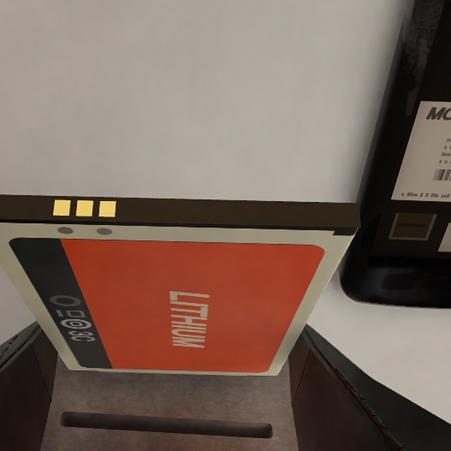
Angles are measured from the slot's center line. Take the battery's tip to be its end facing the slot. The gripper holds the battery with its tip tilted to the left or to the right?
The tip is tilted to the right.

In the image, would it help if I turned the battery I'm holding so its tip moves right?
No

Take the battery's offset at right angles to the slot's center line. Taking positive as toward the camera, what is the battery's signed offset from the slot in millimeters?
-10.5 mm

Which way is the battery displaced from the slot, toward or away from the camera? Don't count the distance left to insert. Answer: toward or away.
away

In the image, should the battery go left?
Yes

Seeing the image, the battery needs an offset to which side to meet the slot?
The left

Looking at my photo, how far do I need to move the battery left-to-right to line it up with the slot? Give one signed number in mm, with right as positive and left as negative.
-1.3 mm

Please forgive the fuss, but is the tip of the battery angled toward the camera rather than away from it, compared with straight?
No

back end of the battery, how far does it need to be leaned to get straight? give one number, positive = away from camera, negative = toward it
+24.3°

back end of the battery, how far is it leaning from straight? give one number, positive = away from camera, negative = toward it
-24.3°
